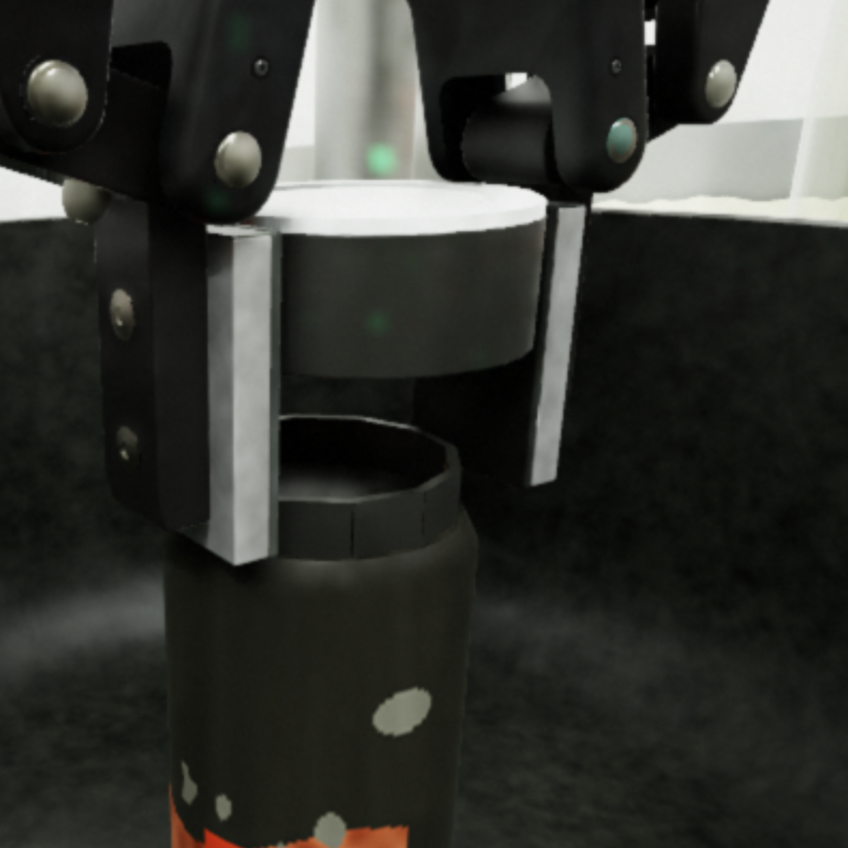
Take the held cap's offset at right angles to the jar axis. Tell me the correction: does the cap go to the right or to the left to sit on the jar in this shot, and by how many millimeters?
To the left, 4.2 millimeters

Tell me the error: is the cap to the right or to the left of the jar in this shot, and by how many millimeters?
To the right, 4.2 millimeters
